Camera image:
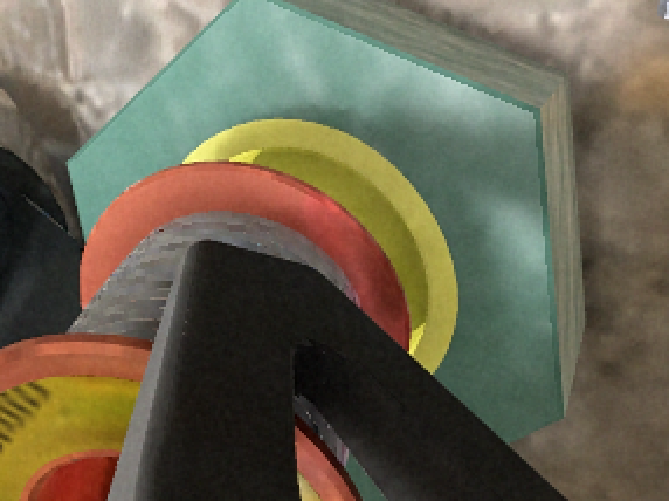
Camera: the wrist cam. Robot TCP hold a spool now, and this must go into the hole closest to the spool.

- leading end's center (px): [241, 311]
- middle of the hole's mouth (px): [293, 280]
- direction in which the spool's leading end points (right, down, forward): [0.25, -0.49, 0.83]
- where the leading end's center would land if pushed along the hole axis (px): [320, 244]
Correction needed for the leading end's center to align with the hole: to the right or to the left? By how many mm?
left, 4.9 mm
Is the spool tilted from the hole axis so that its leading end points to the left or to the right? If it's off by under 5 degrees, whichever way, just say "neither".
left
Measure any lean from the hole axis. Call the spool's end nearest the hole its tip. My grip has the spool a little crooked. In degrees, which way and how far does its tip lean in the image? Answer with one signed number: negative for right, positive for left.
10°
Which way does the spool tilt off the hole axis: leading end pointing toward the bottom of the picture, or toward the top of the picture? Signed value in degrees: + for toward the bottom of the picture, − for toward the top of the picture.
-10
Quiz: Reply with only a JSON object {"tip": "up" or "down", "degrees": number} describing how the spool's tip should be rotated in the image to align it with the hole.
{"tip": "down", "degrees": 10}
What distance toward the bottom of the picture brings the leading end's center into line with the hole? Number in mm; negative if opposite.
7.3
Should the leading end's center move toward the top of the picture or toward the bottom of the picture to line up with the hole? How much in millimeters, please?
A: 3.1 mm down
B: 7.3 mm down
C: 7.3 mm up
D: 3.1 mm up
B
